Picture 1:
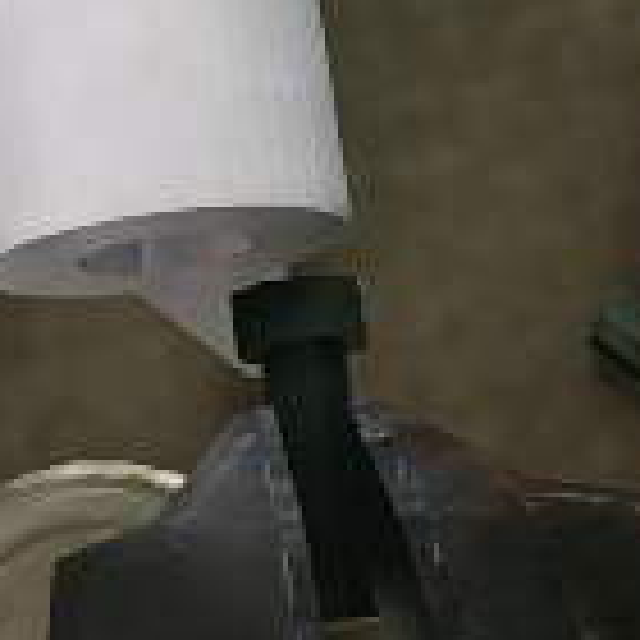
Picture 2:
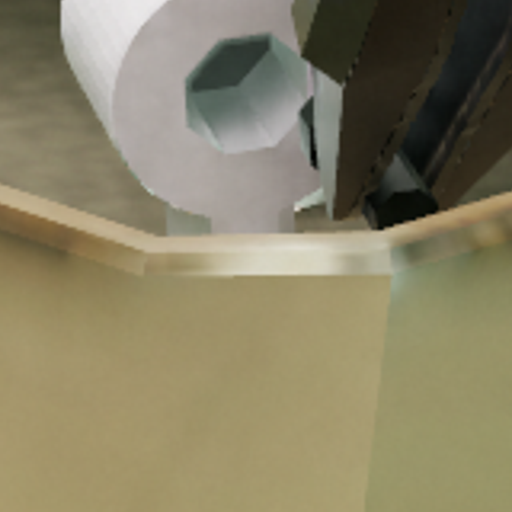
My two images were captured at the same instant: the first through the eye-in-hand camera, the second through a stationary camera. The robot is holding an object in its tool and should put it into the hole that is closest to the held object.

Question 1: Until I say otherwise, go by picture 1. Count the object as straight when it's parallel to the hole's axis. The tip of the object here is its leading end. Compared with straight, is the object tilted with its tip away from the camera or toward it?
It's tilted with its tip away from the camera.
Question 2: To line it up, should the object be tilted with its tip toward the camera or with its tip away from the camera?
Tilt it 2° with its tip toward the camera.
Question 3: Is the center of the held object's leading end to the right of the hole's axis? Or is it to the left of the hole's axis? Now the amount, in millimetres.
right, 8.3 mm
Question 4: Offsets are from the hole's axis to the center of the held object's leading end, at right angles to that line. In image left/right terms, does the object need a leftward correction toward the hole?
Yes
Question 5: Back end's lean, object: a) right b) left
b
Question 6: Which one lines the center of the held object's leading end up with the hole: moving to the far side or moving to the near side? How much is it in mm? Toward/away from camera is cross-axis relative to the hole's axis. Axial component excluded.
near side, 1.8 mm
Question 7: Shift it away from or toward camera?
Toward
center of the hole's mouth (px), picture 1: [163, 254]
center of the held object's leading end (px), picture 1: [296, 291]
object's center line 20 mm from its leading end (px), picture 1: [333, 598]
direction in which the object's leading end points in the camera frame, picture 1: [-0.10, -0.96, 0.26]
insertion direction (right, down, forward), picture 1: [-0.12, -0.97, 0.23]
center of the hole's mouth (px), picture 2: [246, 93]
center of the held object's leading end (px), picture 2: [345, 122]
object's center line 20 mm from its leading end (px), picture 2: [403, 213]
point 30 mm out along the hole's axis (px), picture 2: [337, 240]
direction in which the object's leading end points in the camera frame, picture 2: [-0.24, -0.37, 0.90]
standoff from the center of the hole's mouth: 3.3 mm
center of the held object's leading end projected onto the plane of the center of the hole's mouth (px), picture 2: [335, 107]
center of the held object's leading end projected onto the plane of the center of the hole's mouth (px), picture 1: [289, 242]
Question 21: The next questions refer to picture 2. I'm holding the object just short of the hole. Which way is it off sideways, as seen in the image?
Right.
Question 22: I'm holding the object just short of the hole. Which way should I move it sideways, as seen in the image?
Left.
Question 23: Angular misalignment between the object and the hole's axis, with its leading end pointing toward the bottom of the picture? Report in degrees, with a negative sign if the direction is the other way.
2
